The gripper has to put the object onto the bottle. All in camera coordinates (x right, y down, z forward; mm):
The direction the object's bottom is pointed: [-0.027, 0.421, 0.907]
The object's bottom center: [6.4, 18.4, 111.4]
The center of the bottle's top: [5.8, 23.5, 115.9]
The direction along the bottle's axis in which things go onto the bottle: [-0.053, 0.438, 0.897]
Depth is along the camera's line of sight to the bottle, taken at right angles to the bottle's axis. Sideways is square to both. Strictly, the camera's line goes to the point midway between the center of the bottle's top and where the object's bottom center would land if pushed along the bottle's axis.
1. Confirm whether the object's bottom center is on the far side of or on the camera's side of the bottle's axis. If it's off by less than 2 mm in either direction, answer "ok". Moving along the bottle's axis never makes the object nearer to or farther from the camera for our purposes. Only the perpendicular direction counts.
Far side

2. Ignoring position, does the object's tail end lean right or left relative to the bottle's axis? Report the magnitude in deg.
Left, 1 deg

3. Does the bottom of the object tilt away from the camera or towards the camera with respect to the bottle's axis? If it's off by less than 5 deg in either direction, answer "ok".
ok
